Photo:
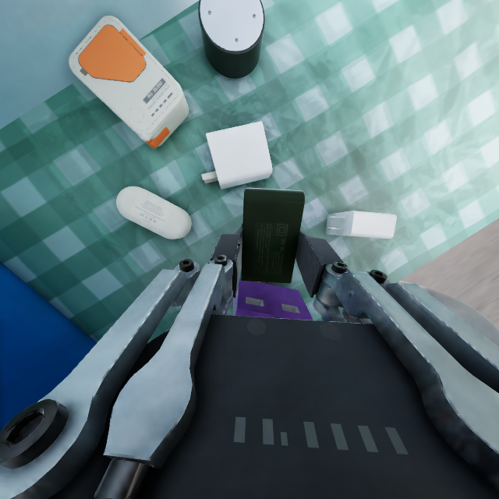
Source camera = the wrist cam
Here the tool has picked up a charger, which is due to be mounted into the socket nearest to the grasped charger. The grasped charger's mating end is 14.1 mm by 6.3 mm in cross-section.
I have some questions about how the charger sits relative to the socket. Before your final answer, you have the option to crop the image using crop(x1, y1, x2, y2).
crop(210, 220, 320, 330)
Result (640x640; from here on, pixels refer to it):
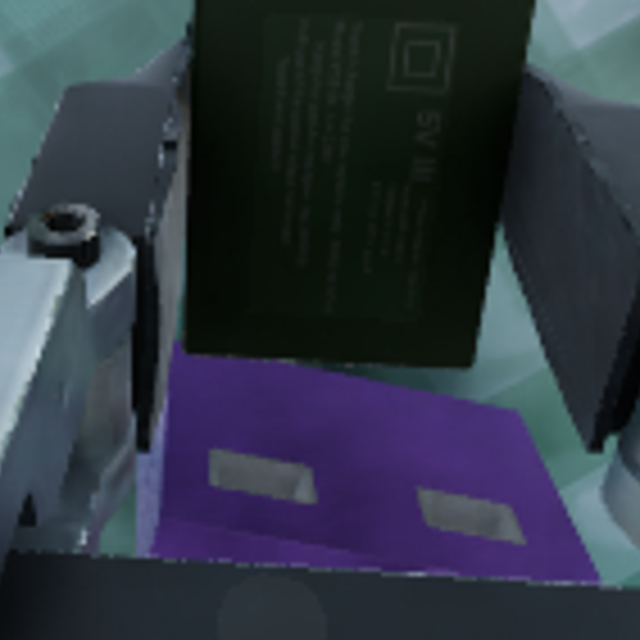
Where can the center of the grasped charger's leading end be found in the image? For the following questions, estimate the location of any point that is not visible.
(306, 354)
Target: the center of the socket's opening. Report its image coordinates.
(262, 475)
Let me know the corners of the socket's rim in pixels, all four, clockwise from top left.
(216, 450), (304, 467), (309, 501), (216, 484)
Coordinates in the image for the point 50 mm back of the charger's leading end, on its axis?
(333, 47)
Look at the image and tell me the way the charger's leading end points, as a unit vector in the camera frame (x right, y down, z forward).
[-0.05, 0.93, 0.37]
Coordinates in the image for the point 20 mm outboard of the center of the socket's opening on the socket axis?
(296, 380)
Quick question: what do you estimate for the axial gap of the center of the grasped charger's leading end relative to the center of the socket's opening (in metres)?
0.0243 m
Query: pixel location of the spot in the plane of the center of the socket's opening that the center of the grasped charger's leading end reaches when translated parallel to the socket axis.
(264, 471)
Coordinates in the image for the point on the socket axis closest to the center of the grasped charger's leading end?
(304, 358)
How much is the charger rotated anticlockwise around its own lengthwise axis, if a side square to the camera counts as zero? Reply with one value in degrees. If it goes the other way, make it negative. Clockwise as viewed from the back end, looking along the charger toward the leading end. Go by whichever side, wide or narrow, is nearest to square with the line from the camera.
5.9
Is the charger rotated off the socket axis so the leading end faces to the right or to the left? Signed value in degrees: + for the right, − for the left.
12.3
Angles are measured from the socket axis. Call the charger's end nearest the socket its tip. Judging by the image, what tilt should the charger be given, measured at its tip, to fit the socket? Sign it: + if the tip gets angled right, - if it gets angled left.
-12.3°
